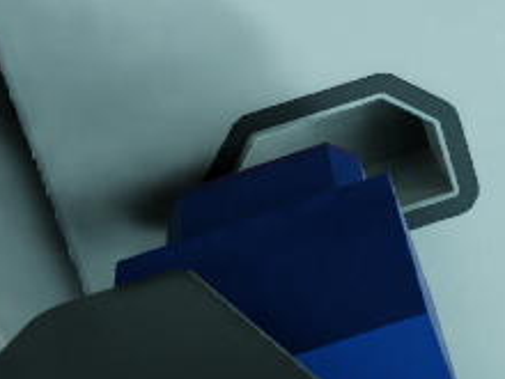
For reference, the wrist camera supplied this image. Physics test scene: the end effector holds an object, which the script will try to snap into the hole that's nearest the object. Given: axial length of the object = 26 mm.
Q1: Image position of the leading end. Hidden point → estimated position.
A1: [269, 204]
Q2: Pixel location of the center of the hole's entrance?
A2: [335, 171]
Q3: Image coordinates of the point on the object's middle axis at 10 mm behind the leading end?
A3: [277, 278]
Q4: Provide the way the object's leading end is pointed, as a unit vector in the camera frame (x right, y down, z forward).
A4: [-0.09, -0.40, 0.91]
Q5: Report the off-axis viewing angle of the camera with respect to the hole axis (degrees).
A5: 21
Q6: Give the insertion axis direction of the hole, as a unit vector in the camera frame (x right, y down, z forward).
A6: [-0.07, -0.21, 0.98]
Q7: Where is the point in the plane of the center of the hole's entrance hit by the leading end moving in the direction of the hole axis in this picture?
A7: [267, 185]
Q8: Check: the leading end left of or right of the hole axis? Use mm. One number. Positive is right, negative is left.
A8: -6
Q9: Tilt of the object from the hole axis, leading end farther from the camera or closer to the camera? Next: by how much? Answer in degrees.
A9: 11° closer
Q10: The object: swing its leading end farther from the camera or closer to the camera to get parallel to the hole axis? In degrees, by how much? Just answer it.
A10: 11° farther
